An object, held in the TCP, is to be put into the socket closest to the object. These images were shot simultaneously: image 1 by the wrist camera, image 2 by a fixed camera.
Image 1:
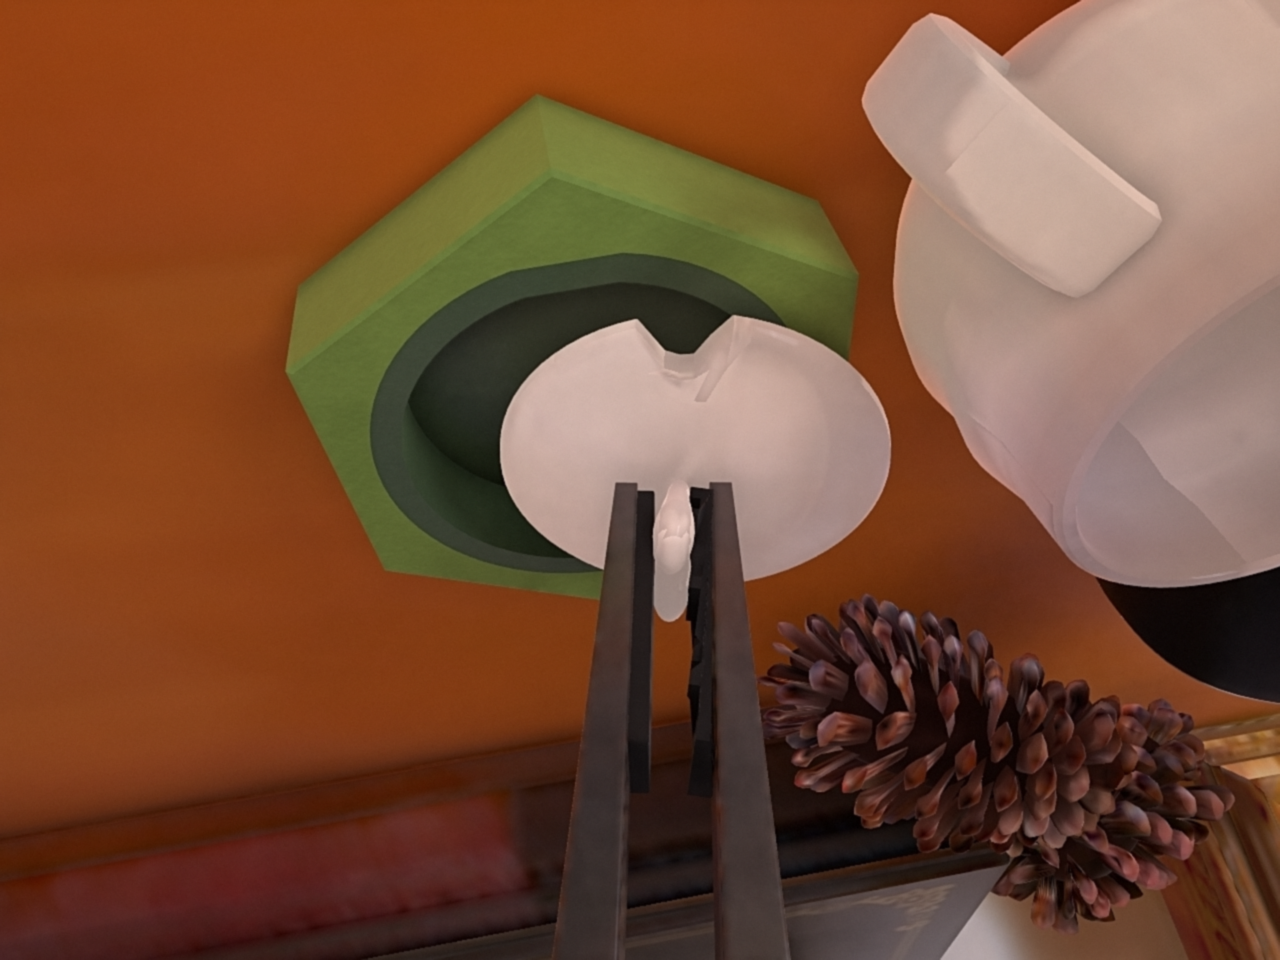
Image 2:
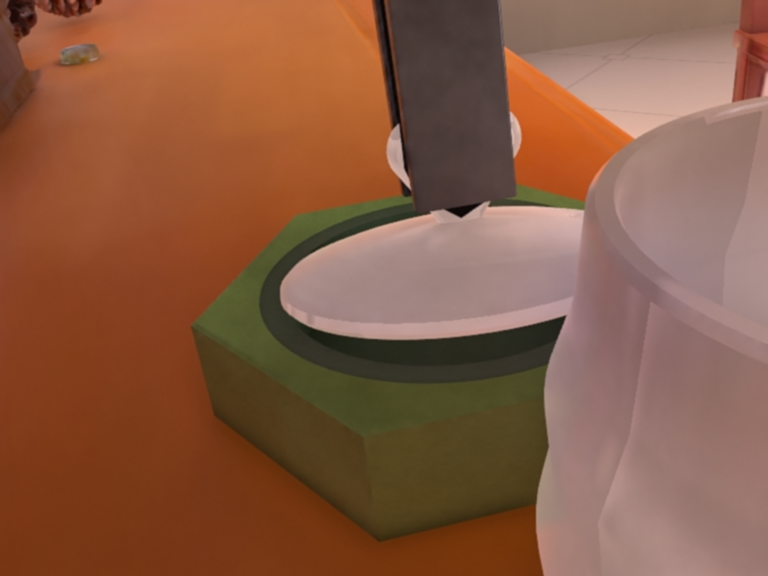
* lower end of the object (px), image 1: (692, 462)
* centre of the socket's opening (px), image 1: (596, 440)
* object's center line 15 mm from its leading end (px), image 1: (692, 521)
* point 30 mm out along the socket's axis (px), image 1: (618, 557)
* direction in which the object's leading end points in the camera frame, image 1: [0.04, -0.75, 0.66]
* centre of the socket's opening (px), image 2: (446, 272)
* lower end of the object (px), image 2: (460, 272)
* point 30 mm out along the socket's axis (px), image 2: (436, 149)
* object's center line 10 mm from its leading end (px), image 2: (454, 225)
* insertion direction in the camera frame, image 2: [0.11, 0.87, 0.48]
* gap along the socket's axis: 9.2 mm
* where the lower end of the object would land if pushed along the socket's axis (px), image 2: (463, 309)
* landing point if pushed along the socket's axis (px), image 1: (683, 429)
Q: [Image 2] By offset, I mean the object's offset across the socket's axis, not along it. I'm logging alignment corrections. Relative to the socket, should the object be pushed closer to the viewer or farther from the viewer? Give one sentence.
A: It should be pushed farther from the viewer.
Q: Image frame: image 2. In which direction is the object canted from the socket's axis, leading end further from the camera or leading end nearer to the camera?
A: nearer
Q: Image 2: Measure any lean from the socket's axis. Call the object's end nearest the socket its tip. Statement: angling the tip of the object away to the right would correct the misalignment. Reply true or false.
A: false
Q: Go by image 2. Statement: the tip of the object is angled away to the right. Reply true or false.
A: true
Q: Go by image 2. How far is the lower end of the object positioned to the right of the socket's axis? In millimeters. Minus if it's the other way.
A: 3.2
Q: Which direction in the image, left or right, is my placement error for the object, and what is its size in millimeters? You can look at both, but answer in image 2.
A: Right, 3.2 mm
